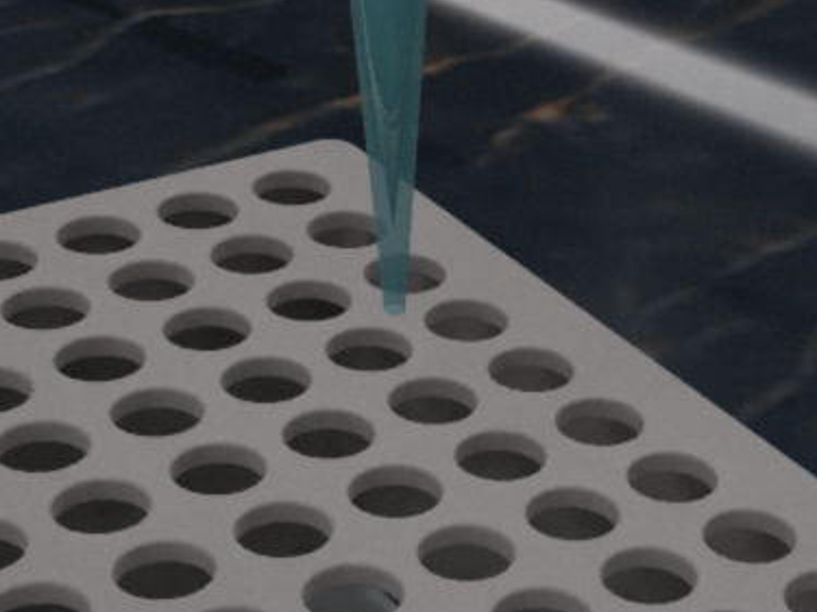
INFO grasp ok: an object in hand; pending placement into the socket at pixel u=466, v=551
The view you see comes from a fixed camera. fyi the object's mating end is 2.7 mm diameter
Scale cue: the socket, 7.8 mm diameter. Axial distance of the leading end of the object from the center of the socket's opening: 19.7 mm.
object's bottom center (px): (394, 309)
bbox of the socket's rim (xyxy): [417, 524, 513, 579]
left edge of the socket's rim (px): (417, 550)
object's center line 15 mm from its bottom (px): (391, 136)
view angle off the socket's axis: 55°
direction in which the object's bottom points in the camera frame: [-0.09, 0.81, 0.58]
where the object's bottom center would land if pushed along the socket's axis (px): (392, 519)

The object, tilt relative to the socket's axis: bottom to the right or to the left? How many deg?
right, 1°

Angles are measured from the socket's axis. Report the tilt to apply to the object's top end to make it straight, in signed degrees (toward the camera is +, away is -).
-2°

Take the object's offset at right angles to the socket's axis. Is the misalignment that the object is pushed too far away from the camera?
Yes

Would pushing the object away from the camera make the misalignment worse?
Yes

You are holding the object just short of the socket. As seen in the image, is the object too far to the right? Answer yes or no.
No
